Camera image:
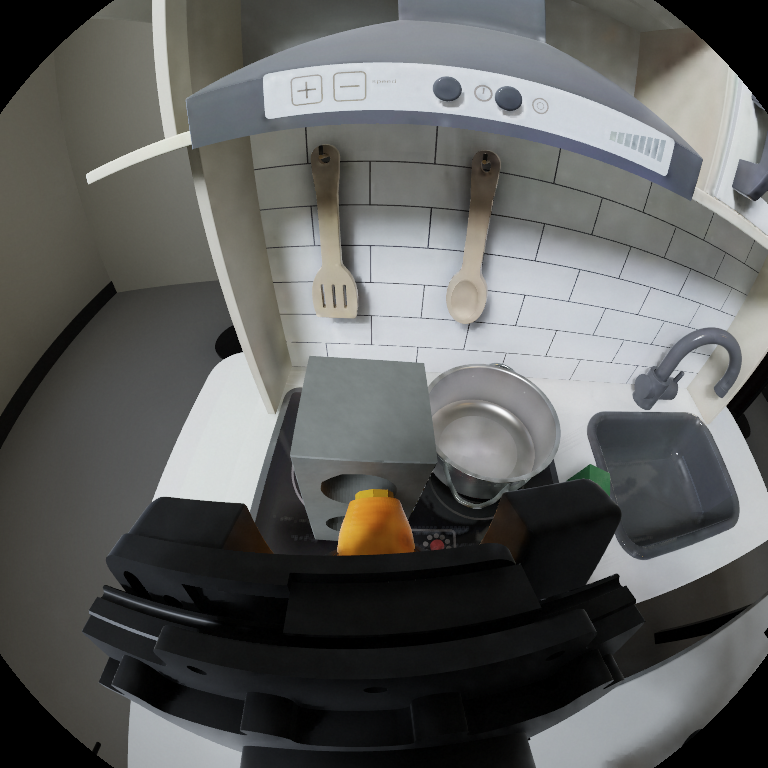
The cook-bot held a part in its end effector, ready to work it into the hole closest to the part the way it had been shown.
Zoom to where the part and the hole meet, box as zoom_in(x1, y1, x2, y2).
zoom_in(280, 430, 460, 610)
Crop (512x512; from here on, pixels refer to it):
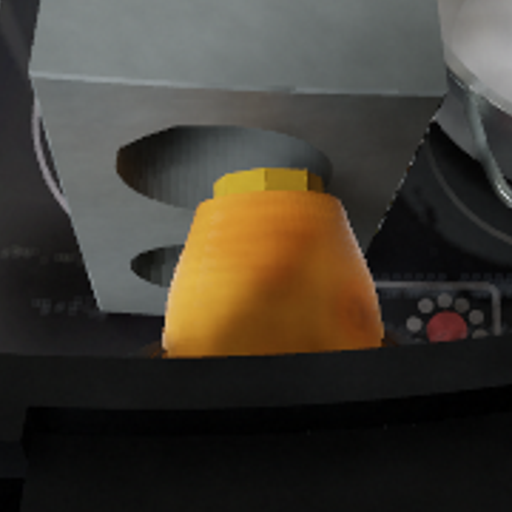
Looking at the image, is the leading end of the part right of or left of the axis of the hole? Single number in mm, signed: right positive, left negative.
8
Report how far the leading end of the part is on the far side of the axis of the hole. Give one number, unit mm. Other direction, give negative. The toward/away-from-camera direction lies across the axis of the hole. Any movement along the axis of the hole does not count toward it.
-1
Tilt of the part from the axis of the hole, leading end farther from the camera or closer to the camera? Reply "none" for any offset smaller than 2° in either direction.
Closer
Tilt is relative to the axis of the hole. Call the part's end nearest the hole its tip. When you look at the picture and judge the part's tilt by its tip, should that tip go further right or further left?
The tip should go further right.
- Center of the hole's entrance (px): [222, 173]
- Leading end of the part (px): [268, 181]
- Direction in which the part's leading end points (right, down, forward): [-0.04, -0.83, 0.56]
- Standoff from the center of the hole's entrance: 2 mm
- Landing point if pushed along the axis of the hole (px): [268, 172]
